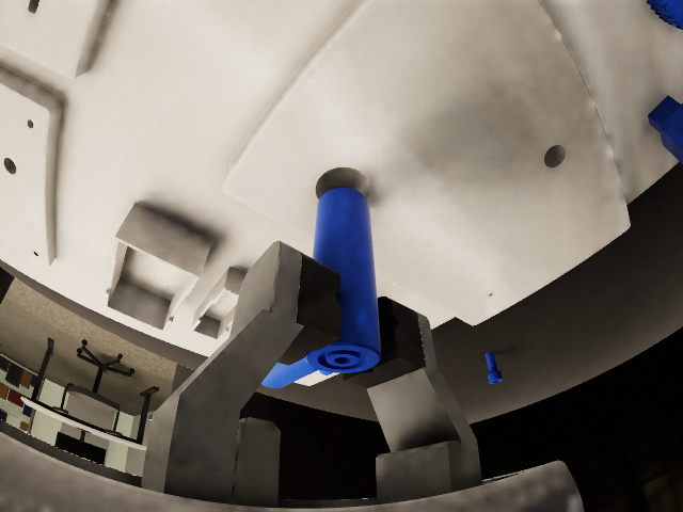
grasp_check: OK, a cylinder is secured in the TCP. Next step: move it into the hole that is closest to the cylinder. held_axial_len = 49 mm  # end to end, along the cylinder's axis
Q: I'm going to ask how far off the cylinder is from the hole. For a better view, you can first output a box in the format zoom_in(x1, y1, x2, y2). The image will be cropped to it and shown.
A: zoom_in(180, 140, 450, 410)
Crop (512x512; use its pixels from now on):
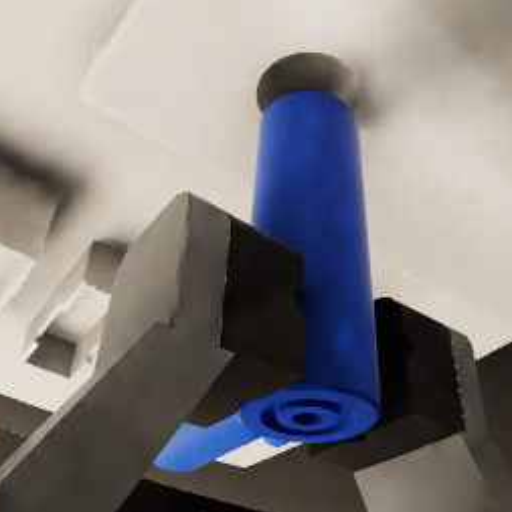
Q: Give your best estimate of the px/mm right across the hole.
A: 6.1
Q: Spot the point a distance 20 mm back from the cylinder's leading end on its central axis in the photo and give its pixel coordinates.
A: [308, 221]
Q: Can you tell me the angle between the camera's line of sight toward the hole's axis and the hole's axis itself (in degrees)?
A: 36 deg
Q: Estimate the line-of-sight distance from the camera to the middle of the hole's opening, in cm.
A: 9.9 cm
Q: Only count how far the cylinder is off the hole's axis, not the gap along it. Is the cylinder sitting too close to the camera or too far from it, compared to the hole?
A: Too far
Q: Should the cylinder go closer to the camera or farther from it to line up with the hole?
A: Closer
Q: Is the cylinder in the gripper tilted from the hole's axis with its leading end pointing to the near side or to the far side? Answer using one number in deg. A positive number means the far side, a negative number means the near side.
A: 0
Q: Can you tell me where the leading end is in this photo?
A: [309, 129]
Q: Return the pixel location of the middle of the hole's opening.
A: [308, 95]
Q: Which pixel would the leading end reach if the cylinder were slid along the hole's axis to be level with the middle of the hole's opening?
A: [308, 112]
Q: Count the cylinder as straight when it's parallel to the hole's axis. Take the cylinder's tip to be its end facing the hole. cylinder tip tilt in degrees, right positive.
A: 2
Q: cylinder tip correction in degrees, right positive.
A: -2
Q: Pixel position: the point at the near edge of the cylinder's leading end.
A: [306, 88]
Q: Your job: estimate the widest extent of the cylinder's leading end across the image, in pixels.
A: 99 px
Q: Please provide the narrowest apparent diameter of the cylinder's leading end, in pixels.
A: 76 px
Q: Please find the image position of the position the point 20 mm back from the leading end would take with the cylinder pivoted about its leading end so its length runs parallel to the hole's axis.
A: [313, 221]
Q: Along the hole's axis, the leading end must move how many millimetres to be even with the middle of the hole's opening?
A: 4 mm
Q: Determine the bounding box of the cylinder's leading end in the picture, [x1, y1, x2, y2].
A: [259, 89, 358, 165]
